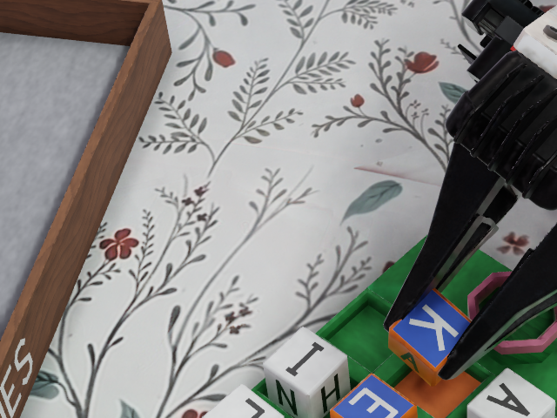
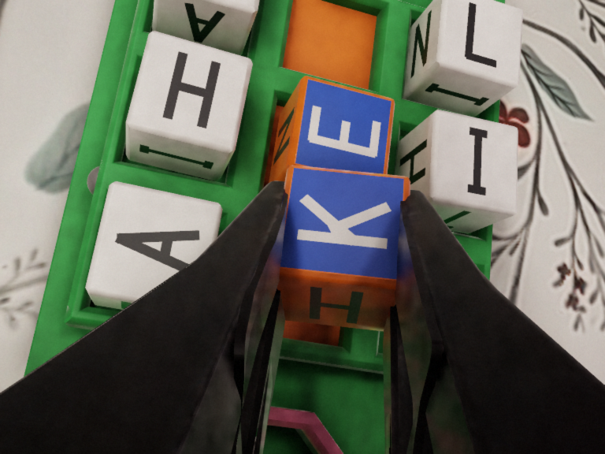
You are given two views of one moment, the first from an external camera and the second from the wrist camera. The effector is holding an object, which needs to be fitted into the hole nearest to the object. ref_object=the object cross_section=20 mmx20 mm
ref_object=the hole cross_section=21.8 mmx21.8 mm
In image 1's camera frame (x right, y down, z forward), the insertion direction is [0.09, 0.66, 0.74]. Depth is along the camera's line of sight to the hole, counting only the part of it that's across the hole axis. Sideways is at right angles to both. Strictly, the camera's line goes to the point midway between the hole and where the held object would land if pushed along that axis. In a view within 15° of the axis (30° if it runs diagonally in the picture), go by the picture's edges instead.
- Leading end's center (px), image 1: (430, 345)
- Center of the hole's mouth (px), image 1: (437, 379)
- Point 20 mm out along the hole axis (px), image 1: (435, 341)
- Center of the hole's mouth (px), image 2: (302, 285)
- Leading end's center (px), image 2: (337, 275)
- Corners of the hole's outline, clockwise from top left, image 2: (255, 220), (361, 241), (349, 351), (237, 334)
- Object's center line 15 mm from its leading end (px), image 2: (342, 236)
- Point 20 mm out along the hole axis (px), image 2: (332, 271)
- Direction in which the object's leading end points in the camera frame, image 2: [0.00, 0.48, 0.88]
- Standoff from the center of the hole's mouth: 16.6 mm
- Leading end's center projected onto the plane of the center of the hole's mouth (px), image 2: (311, 286)
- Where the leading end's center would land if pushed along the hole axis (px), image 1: (431, 376)
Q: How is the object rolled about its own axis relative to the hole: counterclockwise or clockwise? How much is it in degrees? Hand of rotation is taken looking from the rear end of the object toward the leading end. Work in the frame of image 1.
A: 1° clockwise
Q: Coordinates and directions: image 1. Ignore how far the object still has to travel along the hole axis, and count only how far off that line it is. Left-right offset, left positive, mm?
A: 1.6 mm
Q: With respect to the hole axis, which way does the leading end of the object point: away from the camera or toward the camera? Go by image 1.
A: Away
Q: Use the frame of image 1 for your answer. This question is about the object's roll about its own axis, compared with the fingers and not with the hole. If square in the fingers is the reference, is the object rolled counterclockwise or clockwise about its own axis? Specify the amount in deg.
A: 1° clockwise
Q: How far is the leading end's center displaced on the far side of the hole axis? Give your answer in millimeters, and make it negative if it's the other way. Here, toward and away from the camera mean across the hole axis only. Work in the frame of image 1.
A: 1.3
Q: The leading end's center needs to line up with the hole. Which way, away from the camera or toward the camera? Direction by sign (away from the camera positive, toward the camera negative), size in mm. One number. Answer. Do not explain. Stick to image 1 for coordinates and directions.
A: -1.3
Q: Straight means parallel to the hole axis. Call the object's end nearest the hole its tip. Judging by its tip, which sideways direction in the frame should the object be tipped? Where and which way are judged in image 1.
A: Right
